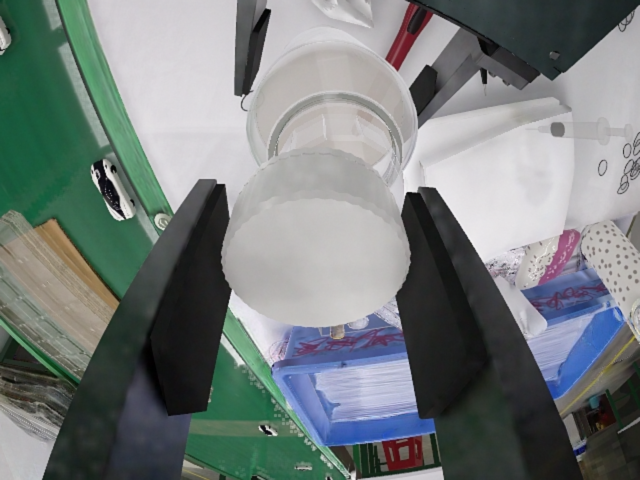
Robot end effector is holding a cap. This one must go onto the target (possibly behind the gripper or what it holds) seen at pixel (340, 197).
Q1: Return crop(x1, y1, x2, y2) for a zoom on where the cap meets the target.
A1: crop(120, 90, 460, 430)
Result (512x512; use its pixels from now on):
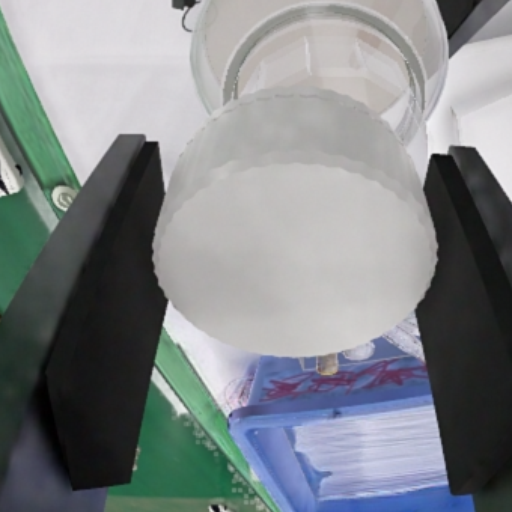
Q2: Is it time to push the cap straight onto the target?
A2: No. Move the cap 0.0062 m to the right and 0.0041 m nearer to the camera. Then slide it straight on.
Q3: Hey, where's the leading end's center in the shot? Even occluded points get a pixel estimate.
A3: (294,194)
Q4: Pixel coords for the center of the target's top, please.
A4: (332,162)
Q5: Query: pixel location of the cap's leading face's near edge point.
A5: (285,84)
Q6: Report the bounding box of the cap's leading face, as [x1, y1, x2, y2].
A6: [176, 83, 413, 278]
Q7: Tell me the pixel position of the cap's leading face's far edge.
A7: (302,278)
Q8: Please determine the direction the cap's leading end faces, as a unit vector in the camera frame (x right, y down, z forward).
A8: [-0.01, -0.65, 0.76]
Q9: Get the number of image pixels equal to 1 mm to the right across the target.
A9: 6.3
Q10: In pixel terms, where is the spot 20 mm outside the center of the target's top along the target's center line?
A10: (342,247)
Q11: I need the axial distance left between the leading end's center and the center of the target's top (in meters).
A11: 0.0026
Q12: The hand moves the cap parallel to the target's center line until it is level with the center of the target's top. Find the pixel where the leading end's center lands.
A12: (294,185)
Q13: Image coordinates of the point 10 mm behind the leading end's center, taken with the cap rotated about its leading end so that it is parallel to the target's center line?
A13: (295,235)
